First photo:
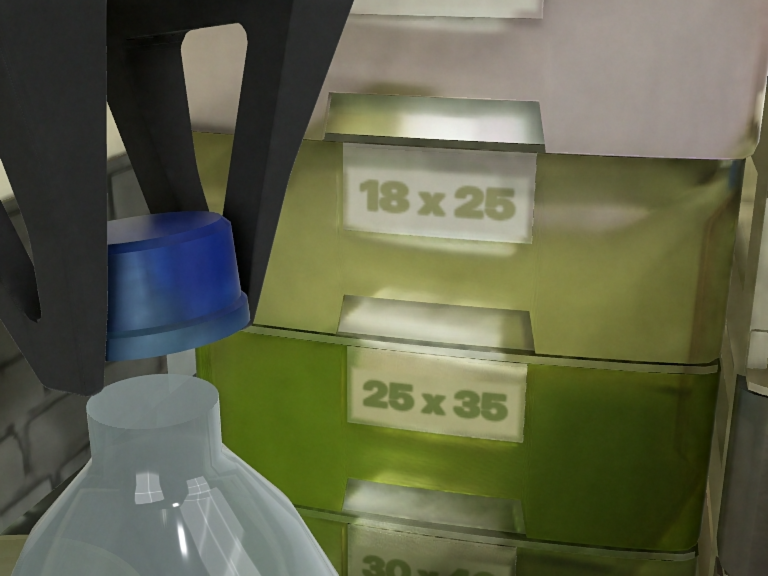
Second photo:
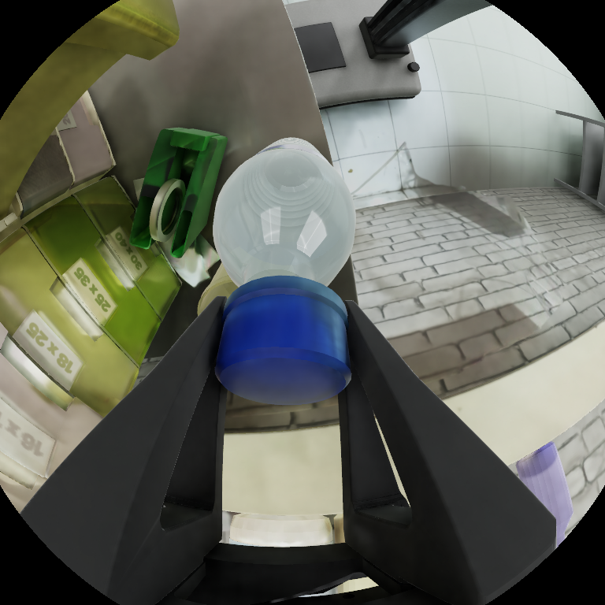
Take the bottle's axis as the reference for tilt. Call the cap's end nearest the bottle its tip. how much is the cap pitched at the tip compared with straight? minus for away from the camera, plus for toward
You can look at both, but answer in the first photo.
+6°
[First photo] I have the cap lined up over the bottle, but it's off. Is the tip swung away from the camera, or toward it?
Toward the camera.
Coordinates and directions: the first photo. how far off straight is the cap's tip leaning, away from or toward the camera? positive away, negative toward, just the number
-6°
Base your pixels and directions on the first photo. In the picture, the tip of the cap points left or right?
right
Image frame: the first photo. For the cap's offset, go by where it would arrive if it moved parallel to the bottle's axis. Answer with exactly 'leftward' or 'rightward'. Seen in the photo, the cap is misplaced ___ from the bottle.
rightward
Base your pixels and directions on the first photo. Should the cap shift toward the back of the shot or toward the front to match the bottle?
Toward the back
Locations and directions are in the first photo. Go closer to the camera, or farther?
Farther.
